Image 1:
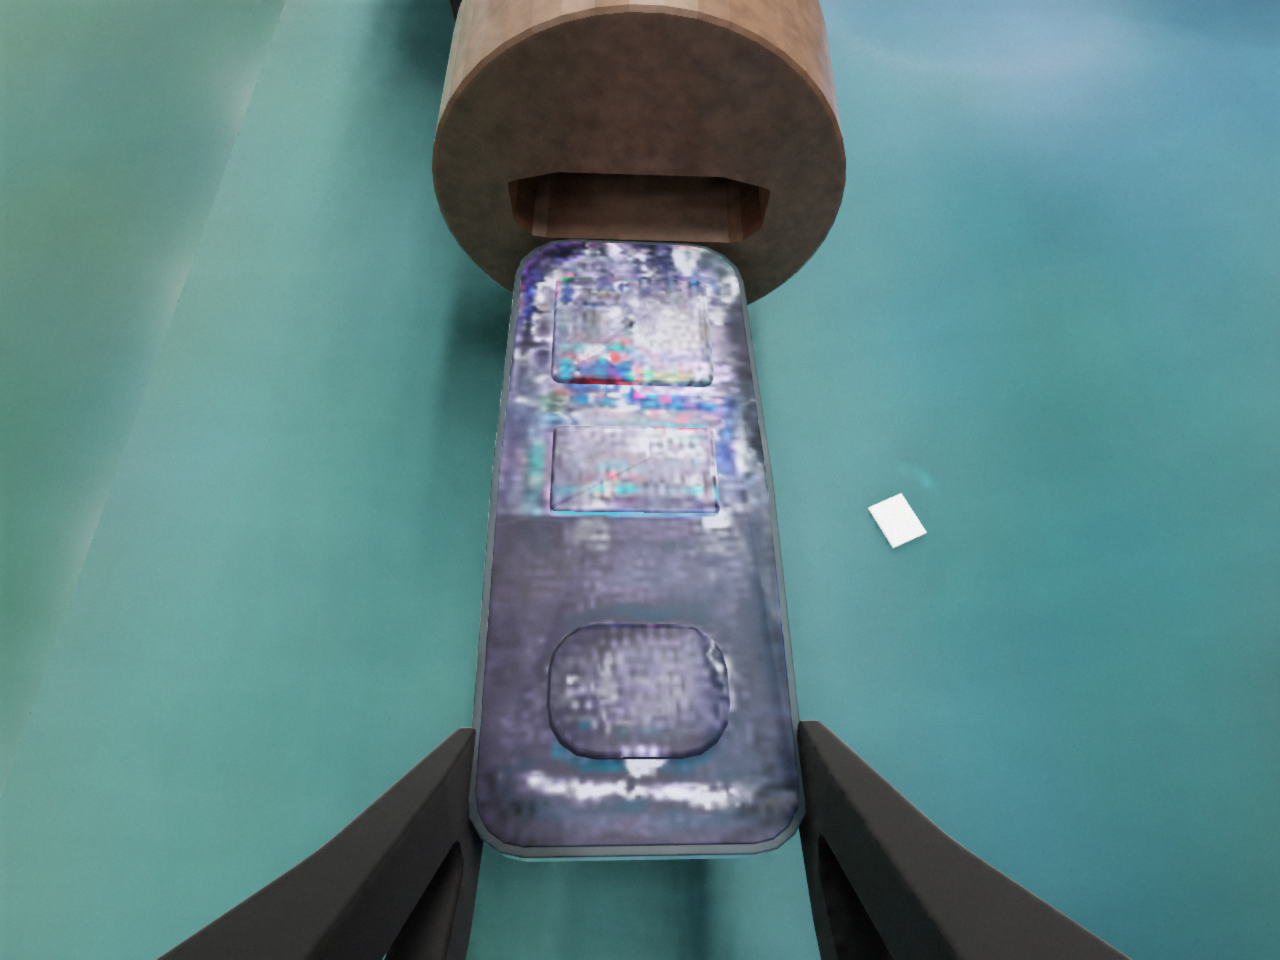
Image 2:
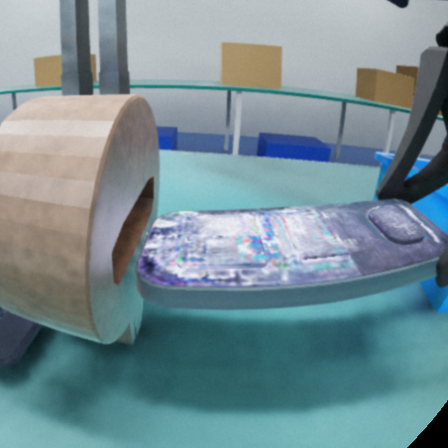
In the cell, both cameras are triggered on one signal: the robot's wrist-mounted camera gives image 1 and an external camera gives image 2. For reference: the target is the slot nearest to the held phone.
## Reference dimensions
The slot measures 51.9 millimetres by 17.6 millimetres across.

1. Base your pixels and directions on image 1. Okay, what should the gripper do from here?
Tilt the held phone's tail end 6° to the far side, pivoting on its leading end. Roll it 2° counterclockwise, as seen from its tail end. Shift the held phone 1.9 mm right and 10.6 mm to the near side. Then push it straight in.

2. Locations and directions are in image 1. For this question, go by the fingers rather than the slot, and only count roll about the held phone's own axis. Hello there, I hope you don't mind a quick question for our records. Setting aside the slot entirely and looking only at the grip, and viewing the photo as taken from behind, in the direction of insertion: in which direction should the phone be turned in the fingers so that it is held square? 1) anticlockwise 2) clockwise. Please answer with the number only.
1
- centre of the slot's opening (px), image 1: (638, 209)
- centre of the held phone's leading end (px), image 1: (629, 255)
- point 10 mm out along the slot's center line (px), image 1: (638, 247)
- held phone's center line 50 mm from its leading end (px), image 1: (632, 449)
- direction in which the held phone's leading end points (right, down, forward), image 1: [-0.02, -0.86, 0.51]
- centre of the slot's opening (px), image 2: (138, 221)
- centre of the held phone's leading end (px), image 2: (144, 251)
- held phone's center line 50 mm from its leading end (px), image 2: (290, 248)
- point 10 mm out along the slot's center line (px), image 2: (167, 224)
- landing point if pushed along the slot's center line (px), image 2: (137, 249)
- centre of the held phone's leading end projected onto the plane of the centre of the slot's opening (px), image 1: (629, 245)

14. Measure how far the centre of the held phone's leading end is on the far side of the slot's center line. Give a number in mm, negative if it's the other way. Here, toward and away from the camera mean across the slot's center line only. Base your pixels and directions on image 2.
4.7

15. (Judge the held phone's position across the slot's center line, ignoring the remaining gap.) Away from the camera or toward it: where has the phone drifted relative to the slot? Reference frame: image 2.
Away from it
